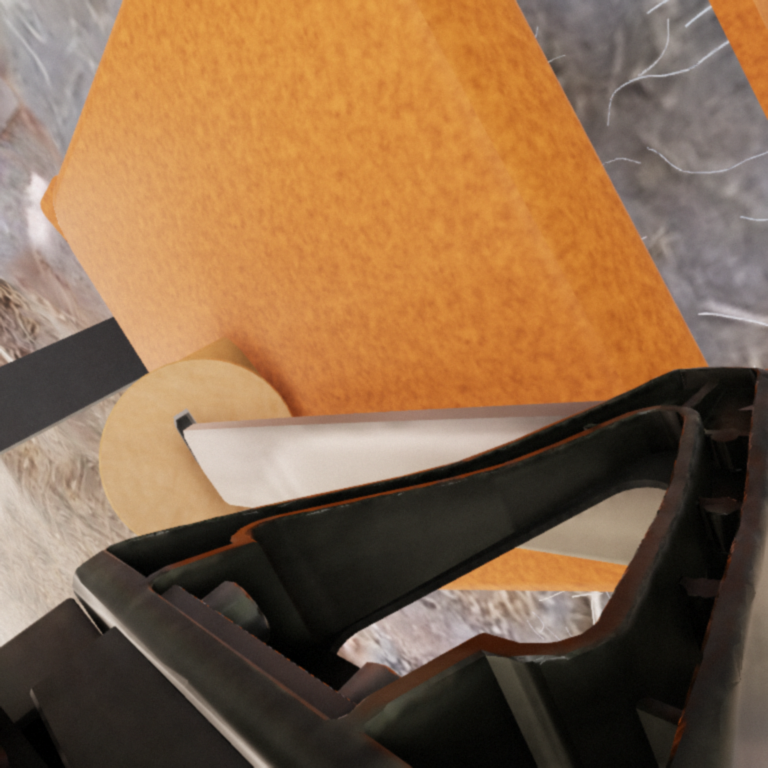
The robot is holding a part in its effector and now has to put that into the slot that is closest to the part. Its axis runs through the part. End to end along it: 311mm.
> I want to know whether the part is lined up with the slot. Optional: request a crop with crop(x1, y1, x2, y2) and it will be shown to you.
crop(20, 210, 430, 620)
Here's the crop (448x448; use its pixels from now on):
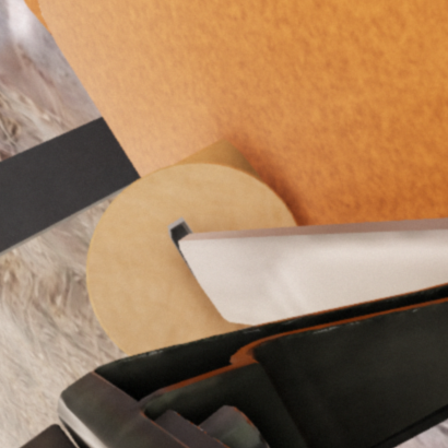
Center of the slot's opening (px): (202, 267)
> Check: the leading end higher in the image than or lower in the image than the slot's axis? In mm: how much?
Lower, 3.7 mm
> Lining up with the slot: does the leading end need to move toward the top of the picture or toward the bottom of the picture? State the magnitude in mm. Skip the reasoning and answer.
Up, 3.7 mm
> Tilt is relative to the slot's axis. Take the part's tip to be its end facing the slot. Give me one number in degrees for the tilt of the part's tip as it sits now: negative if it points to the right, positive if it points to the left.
+19°
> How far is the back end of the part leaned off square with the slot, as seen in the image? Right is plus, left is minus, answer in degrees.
19°
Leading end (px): (207, 279)
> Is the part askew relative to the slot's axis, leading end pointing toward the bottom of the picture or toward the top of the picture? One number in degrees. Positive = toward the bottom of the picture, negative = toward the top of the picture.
-1
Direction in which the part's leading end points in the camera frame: [-0.65, 0.06, 0.76]
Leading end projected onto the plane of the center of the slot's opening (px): (201, 279)
